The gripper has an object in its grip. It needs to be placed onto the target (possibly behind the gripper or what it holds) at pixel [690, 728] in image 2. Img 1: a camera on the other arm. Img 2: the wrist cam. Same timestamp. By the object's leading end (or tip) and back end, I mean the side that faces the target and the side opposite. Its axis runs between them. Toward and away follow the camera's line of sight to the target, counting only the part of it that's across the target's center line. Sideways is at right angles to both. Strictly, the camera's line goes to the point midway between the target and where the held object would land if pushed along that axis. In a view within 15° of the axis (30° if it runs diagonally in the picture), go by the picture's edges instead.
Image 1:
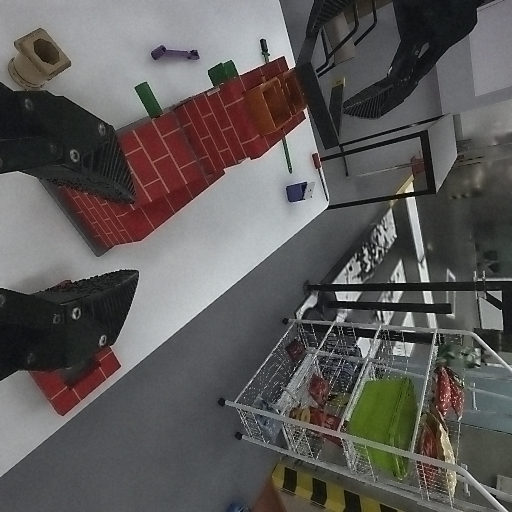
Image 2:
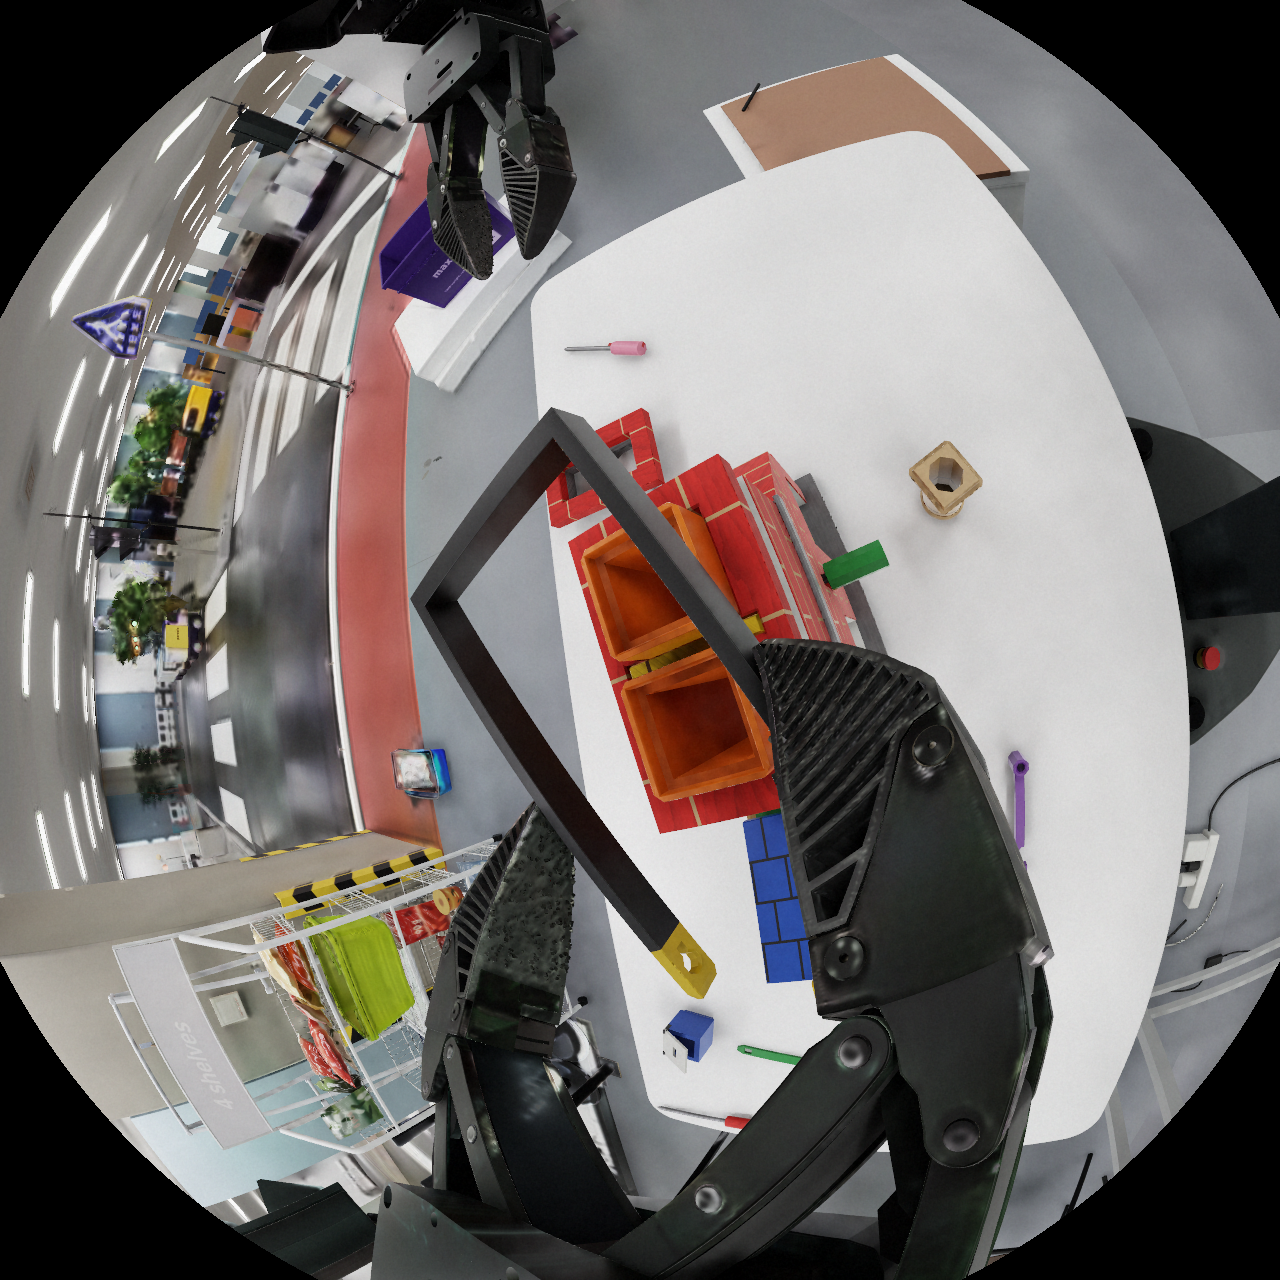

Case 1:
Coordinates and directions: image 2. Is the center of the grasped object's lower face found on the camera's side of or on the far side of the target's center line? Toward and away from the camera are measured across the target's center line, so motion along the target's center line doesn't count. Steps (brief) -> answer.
Image 2: leading end at (656, 738), target at (690, 728)
Image 1: leading end at (318, 78), target at (297, 90)
Let g be the gap along the axis, d the offset away from image 2's camera, and s the offset downward in image 2
s ≈ -0.5 mm
In image 2 it looks 9.4 mm out along the axis: 0.46 g + 0.89 d = 9.4
In image 1 it looks 22.9 mm out along the axis: 0.9 g + 0.04 d + 0.43 s = 22.9
Solving: g = 25.8 mm, d = -2.8 mm
Answer: Camera's side
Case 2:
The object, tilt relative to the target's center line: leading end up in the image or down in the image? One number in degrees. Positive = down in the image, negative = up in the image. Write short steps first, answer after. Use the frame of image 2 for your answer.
Leading end at (656, 738)
10 mm back along its center line: (638, 752)
If it were straight, that would be at (635, 745)
The difference has a component of 8.0 px down in the image
At about 4.06 px/mm, that's 8.0 / 4.06 = 2.0 mm
Its back end leans asin(2.0 / 10) = 12° that way, so its leading end points up in the image
Answer: -12
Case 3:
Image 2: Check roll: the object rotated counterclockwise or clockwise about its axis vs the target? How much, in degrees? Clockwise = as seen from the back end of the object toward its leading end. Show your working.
Across its leading end, its midline runs from (501, 513) to (809, 946)
Matched to the target, that would run from (541, 474) to (756, 957)
So it's rolled about 13° counterclockwise
Answer: 13° counterclockwise
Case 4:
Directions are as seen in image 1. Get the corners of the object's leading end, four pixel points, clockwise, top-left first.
(312, 16), (334, 83), (325, 150), (293, 69)
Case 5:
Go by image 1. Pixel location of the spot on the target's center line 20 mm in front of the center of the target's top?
(314, 82)
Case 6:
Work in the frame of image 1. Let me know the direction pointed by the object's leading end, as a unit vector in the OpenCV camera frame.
[-0.87, 0.17, 0.47]
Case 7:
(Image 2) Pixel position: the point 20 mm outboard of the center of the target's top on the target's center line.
(659, 739)
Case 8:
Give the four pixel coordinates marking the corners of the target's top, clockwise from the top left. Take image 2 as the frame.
(616, 684), (728, 638), (774, 776), (655, 805)
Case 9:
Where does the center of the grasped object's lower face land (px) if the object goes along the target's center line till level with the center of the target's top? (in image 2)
(697, 723)
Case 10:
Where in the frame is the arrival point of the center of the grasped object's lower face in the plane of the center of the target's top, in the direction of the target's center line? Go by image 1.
(296, 87)
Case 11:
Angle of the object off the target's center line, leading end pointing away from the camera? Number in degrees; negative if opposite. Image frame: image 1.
-11
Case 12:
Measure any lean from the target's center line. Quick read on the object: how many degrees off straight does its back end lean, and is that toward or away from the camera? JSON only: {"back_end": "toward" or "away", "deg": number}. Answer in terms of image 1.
{"back_end": "away", "deg": 11}
